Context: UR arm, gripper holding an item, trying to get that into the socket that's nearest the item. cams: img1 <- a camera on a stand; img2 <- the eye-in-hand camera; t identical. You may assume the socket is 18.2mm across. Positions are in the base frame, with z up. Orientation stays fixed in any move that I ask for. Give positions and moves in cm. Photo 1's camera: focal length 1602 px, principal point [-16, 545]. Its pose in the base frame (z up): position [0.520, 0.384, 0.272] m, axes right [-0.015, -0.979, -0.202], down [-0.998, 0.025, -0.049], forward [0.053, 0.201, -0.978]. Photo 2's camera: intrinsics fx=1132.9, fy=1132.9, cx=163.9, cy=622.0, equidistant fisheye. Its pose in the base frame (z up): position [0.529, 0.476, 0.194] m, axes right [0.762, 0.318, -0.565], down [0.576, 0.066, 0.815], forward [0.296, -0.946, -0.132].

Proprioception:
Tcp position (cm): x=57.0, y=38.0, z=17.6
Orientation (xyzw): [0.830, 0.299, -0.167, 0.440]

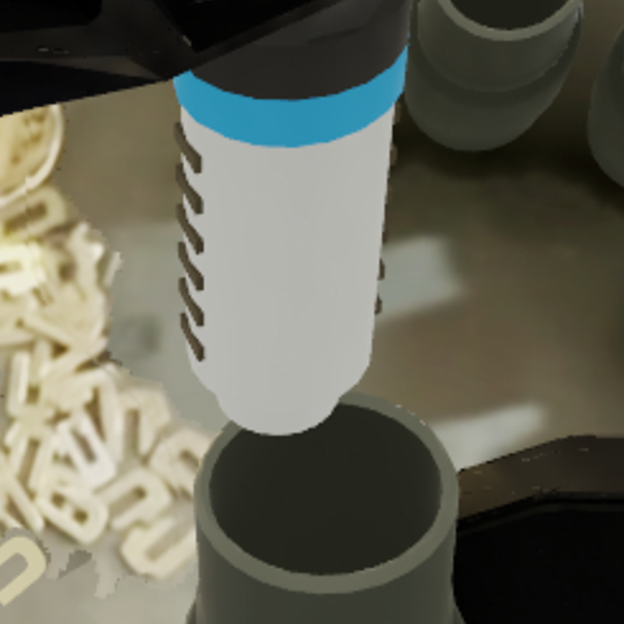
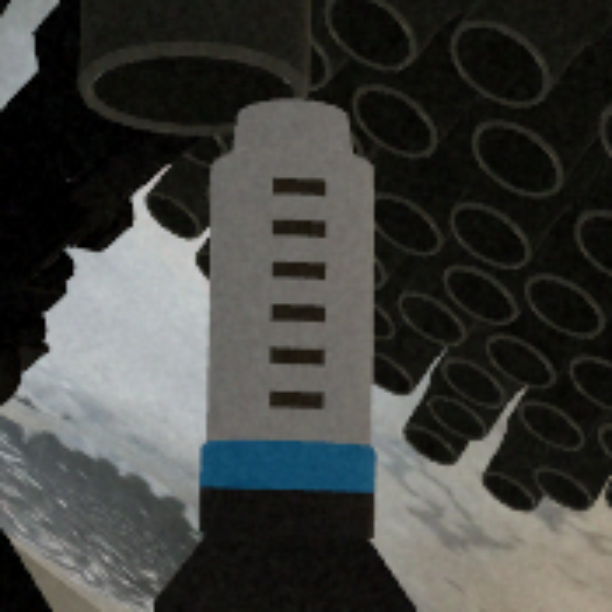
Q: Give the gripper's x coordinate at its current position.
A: 57.0
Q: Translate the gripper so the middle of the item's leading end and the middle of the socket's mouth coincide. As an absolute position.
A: x=56.2, y=37.6, z=17.9
